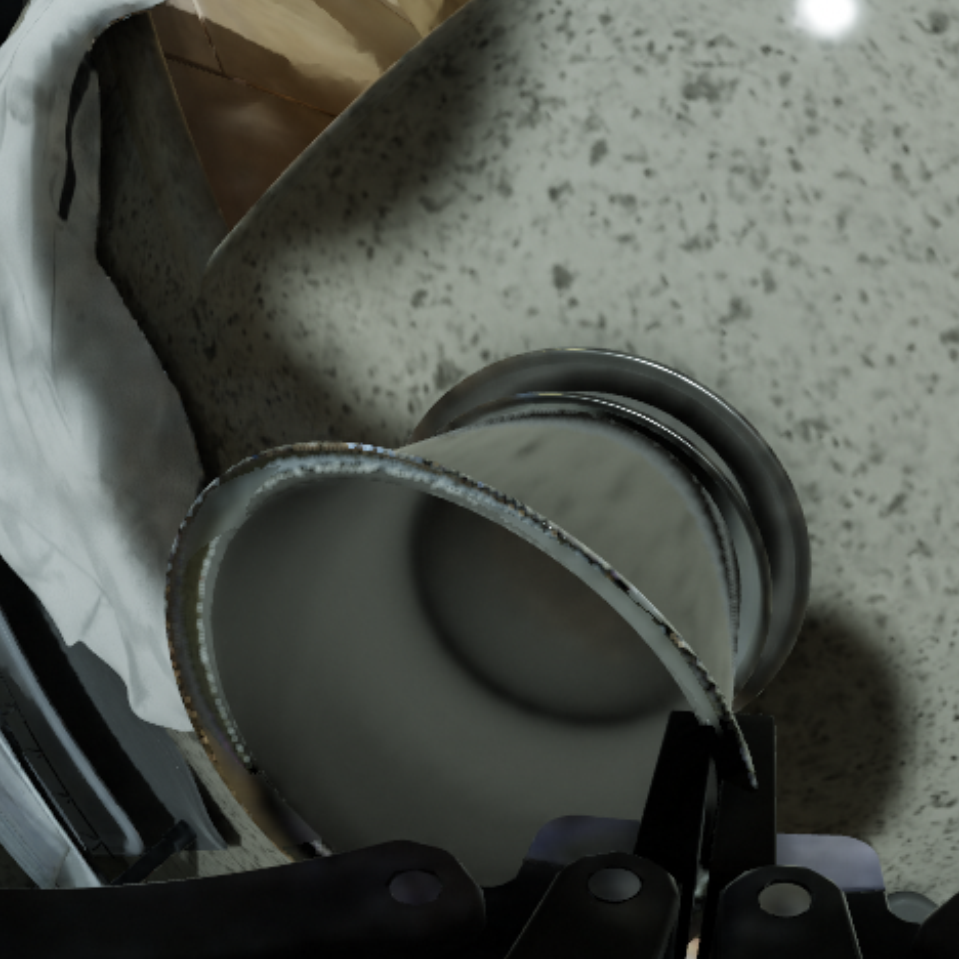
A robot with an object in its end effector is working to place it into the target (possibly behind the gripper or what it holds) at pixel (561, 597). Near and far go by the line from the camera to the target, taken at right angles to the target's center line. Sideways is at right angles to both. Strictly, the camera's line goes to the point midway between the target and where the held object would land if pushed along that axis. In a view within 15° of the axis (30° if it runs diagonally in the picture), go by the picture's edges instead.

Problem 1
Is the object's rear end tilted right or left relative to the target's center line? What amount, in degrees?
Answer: left, 1°
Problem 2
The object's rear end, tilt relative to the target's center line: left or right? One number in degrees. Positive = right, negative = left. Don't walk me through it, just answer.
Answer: -1
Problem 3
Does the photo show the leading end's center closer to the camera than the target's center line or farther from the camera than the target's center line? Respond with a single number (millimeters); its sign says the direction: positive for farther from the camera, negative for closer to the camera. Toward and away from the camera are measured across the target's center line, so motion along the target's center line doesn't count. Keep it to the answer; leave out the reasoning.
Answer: -9
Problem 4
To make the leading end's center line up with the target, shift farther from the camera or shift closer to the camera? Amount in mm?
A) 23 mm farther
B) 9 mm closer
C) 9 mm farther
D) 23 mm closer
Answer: C
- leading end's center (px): (563, 579)
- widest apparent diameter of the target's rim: 387 px
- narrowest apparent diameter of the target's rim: 327 px
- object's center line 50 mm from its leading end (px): (481, 681)
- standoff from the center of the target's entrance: 6 mm
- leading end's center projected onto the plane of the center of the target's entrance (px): (570, 569)
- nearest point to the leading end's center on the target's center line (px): (554, 607)
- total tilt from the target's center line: 1°
